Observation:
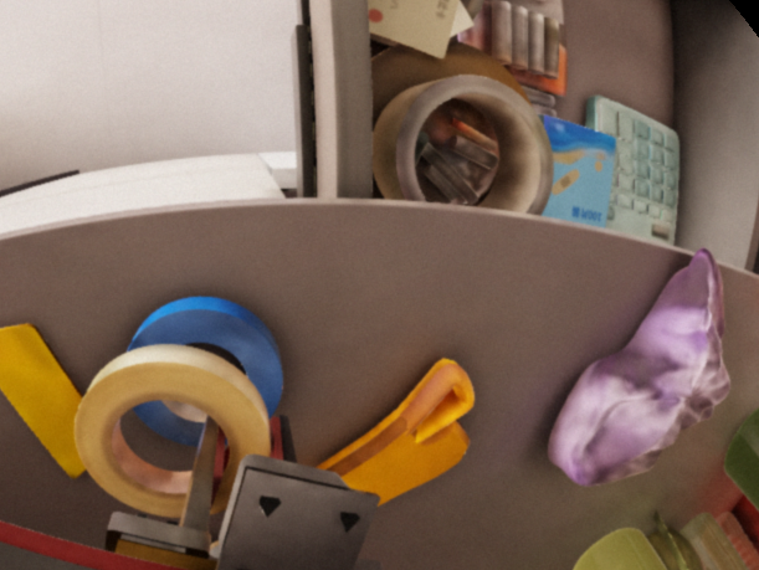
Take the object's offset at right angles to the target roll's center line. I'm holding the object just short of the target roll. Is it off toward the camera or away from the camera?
It's off away from the camera.
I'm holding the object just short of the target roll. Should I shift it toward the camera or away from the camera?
I should shift it toward the camera.
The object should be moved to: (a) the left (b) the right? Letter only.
b
